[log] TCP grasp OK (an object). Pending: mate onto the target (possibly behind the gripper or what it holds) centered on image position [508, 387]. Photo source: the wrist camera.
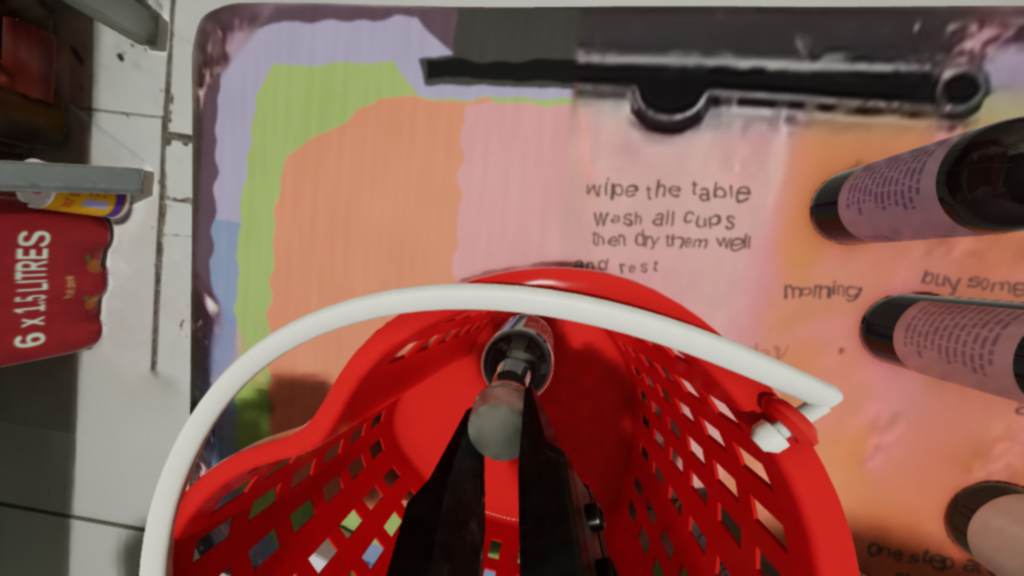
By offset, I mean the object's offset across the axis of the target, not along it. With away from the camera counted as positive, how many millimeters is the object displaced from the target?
2 mm
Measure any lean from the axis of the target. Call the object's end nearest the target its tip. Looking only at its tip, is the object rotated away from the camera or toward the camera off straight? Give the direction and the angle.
Toward the camera, 6°
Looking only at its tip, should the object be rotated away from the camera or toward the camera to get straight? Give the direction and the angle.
Away from the camera, 6°
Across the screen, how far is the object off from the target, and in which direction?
2 mm to the right
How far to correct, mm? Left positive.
2 mm
